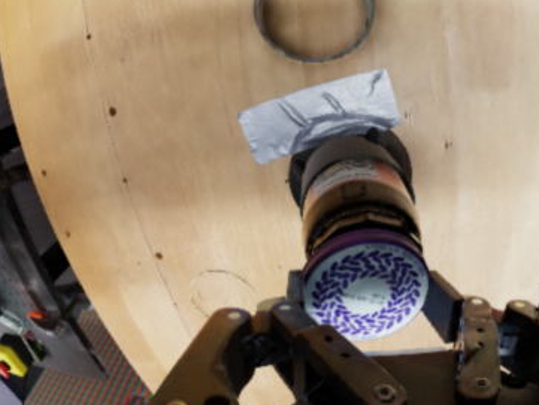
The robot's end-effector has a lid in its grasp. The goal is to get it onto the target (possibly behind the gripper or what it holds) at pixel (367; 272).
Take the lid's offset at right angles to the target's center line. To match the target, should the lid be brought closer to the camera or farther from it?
Closer
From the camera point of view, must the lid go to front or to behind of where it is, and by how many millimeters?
To front, 5.9 mm
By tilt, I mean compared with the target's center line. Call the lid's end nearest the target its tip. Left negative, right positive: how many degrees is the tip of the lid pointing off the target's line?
-4°
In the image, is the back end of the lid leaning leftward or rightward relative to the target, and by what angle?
Rightward, 4°
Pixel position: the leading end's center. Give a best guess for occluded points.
(364, 285)
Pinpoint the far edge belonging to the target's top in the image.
(373, 314)
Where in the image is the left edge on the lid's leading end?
(300, 297)
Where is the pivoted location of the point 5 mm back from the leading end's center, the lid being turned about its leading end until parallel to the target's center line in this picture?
(365, 292)
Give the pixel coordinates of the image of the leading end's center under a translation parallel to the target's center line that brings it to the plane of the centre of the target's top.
(363, 282)
